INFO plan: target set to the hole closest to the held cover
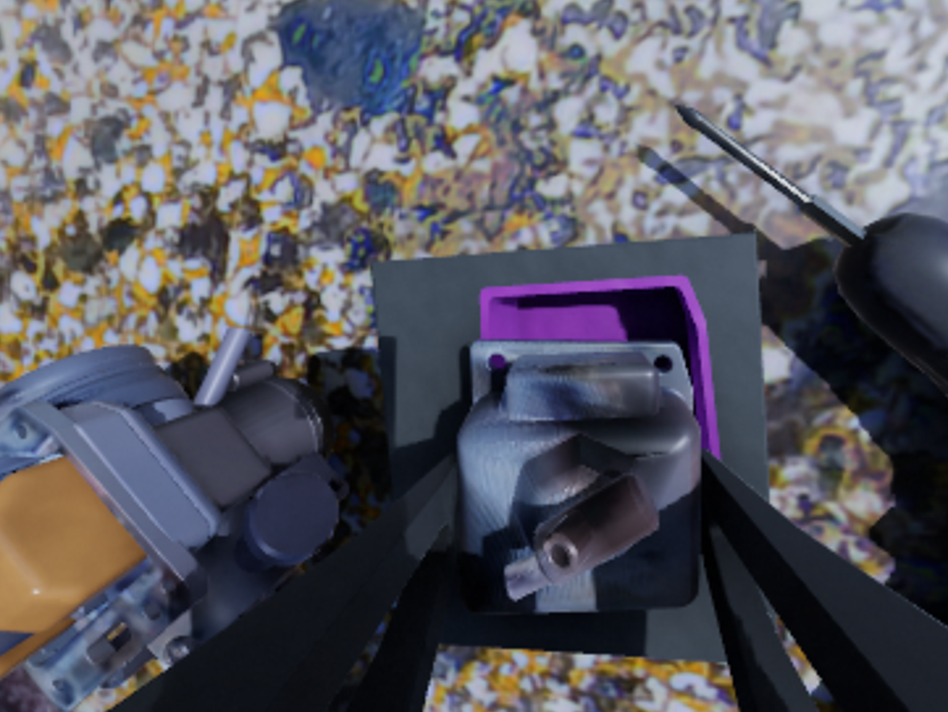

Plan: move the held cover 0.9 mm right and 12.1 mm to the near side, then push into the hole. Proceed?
No. Tilt the held cover's back end 8 deg left and 2 deg to the far side, pivoting on its leading end. Turn it 5 deg counterclockwise, as seen from its back end. Then make that move, and slide it straight in.
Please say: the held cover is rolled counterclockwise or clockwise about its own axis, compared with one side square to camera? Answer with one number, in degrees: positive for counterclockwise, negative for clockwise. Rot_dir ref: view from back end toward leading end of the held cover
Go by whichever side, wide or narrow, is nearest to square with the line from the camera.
-2
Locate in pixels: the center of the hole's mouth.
(598, 413)
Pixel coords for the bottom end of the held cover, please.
(582, 463)
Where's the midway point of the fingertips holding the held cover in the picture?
(579, 470)
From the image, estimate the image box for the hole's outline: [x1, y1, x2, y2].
[484, 284, 718, 535]
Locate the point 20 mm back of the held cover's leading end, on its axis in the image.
(583, 510)
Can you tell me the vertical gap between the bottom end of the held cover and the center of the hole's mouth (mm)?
5.8
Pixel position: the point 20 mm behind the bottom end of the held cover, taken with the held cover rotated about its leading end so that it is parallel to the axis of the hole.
(570, 510)
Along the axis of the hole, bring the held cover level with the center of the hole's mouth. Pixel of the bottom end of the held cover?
(585, 452)
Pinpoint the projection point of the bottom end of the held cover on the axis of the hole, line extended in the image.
(596, 422)
